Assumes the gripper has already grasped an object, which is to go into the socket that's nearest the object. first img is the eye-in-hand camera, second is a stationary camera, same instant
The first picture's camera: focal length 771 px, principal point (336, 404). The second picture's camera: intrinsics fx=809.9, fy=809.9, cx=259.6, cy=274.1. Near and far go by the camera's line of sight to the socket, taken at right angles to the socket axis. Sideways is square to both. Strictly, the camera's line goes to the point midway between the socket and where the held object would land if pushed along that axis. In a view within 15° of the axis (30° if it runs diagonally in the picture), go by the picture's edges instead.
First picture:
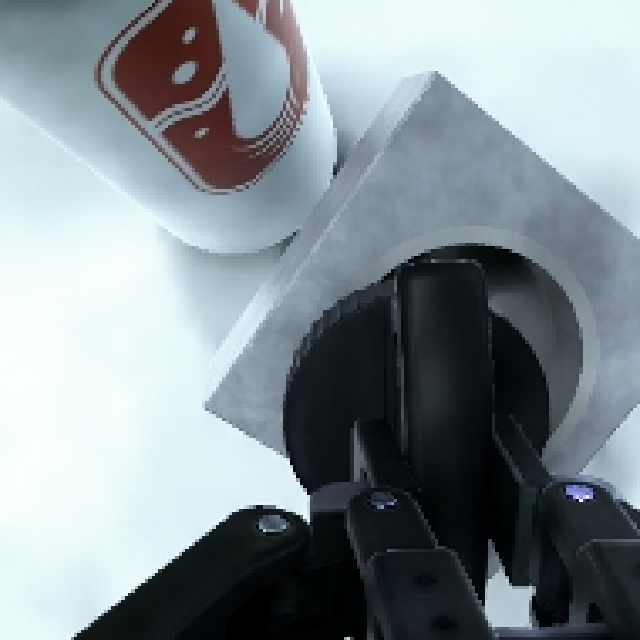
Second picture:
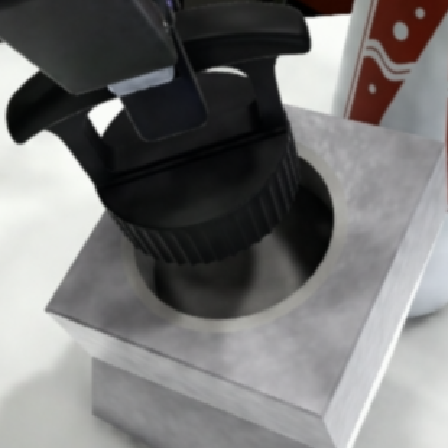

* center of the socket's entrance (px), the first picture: (461, 370)
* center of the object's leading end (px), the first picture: (406, 396)
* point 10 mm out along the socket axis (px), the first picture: (471, 381)
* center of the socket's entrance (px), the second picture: (231, 225)
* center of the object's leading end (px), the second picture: (207, 185)
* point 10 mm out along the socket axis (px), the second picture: (224, 210)
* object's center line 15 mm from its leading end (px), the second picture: (194, 158)
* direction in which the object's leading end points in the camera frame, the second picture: [0.23, 0.52, 0.82]
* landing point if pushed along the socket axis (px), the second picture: (210, 192)
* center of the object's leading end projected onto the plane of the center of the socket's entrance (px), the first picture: (403, 391)

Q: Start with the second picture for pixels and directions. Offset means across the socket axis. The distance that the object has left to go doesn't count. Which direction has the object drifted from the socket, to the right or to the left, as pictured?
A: It has drifted to the left.

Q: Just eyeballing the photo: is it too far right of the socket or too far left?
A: It's too far left.

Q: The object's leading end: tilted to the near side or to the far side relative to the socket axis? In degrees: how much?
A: 4.0° to the near side

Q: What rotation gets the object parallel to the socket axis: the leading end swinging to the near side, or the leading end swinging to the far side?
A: far side

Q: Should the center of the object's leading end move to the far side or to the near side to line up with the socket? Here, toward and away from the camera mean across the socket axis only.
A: near side
